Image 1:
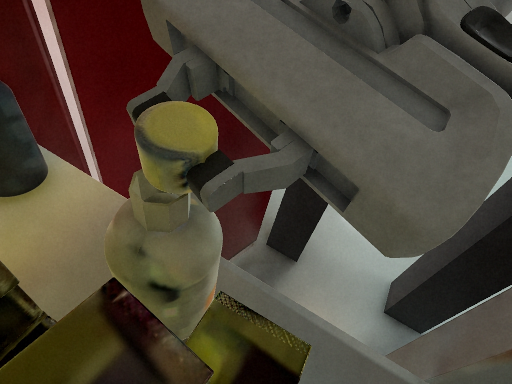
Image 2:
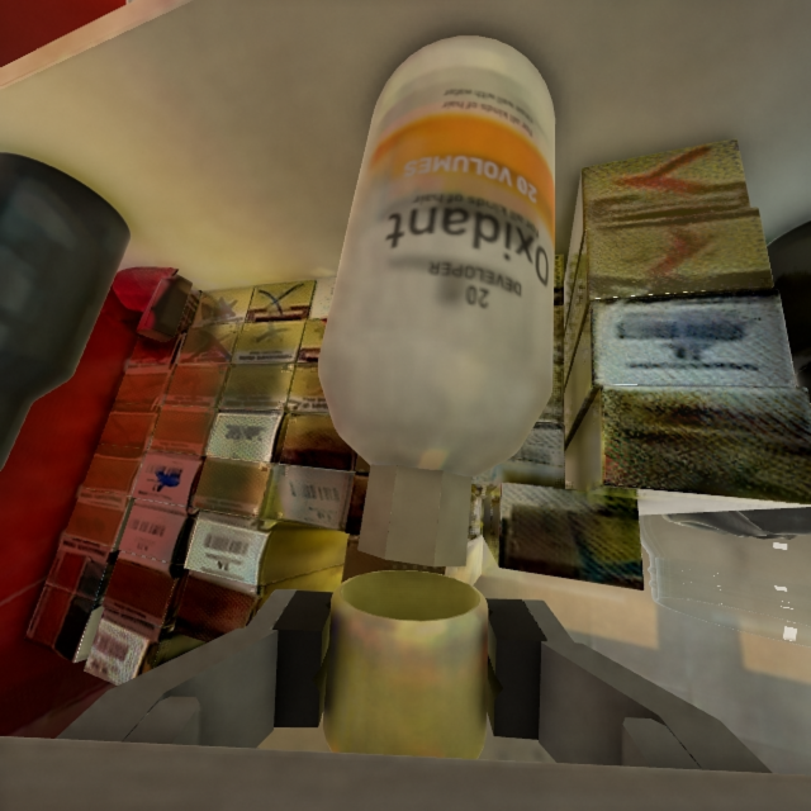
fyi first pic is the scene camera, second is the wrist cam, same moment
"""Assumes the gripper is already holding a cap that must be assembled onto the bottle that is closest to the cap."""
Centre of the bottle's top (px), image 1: [160, 183]
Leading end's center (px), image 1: [180, 165]
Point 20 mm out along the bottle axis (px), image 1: [157, 151]
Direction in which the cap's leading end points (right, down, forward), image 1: [-0.15, 0.55, 0.82]
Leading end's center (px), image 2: [409, 590]
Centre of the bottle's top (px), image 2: [412, 555]
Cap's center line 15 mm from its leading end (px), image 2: [406, 666]
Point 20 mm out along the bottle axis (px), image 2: [401, 644]
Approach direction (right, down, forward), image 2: [0.13, -0.95, 0.27]
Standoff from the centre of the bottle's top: 5.9 mm
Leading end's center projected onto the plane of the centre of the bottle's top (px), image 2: [412, 561]
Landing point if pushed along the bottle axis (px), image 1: [180, 174]

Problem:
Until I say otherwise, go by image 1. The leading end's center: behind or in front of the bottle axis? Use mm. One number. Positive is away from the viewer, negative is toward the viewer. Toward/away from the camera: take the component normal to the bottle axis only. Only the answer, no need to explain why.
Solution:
+5.5

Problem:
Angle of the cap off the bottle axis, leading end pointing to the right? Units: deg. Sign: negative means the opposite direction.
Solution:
+2

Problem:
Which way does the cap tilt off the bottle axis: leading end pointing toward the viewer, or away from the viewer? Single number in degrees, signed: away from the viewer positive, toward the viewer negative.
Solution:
+7

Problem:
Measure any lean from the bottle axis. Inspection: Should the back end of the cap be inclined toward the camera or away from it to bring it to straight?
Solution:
The back end should be inclined 7° away from the camera.

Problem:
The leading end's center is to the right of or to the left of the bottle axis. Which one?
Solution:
Right

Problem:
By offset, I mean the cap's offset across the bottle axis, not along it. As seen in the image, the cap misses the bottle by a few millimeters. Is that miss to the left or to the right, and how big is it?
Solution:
To the right, 9.3 mm

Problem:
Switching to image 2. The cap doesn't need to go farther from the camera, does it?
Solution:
Yes, it does.

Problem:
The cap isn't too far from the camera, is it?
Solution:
No, it isn't.
